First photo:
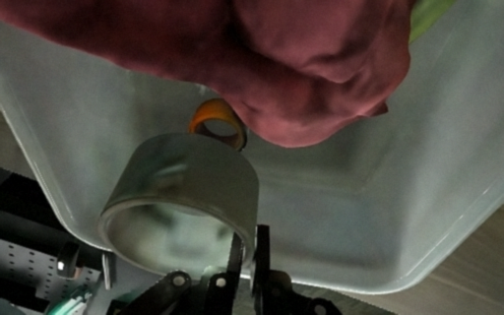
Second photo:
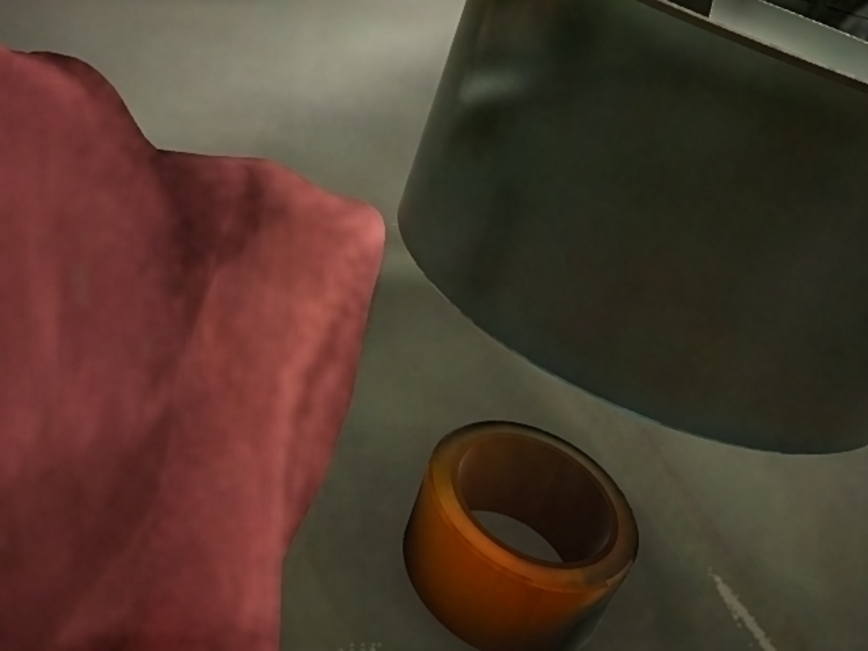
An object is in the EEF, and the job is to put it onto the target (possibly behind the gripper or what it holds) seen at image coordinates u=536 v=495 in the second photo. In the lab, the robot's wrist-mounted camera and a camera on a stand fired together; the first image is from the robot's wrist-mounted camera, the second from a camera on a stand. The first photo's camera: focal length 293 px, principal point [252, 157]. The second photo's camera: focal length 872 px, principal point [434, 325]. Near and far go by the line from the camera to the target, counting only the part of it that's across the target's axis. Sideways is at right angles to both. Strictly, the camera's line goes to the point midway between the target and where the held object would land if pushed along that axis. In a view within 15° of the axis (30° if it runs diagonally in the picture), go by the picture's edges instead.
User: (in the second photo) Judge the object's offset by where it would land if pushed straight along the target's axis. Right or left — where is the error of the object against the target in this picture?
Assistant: Right
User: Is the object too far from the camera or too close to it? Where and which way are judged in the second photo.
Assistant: Too close to the camera, by 4 mm.
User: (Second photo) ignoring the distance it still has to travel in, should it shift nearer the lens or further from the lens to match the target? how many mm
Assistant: further from the lens, 4 mm
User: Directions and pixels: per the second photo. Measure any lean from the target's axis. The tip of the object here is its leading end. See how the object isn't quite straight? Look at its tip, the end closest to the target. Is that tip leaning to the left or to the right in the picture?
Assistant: Left
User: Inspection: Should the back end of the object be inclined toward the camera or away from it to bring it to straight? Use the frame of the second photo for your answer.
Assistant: The back end should be inclined 4° toward the camera.
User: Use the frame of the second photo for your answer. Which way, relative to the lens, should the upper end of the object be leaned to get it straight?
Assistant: Toward the lens
